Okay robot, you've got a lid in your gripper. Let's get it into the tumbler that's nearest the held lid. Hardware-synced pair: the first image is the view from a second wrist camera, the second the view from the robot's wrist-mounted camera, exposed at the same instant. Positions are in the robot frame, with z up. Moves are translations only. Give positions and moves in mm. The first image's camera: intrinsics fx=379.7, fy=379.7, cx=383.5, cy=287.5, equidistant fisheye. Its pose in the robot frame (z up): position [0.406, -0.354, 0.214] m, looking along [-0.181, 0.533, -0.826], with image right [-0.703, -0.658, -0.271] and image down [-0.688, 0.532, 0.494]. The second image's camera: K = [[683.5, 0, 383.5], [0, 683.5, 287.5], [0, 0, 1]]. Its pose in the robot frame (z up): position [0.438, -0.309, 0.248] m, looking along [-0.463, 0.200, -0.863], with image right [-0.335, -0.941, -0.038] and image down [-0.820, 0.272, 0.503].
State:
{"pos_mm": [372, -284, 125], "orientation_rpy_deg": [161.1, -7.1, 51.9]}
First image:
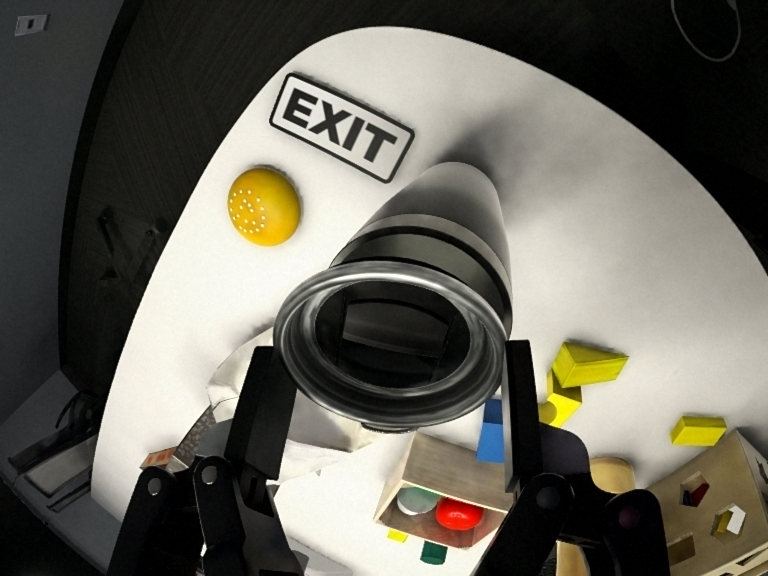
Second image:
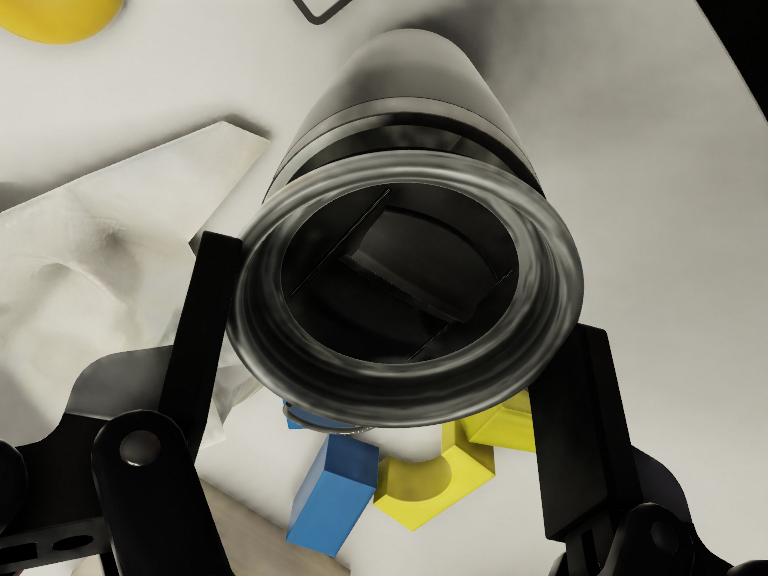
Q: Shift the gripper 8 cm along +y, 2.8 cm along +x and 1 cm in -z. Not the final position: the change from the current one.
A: [28, 80, -10]
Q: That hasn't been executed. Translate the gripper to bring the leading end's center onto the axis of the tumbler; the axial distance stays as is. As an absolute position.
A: [367, -283, 125]
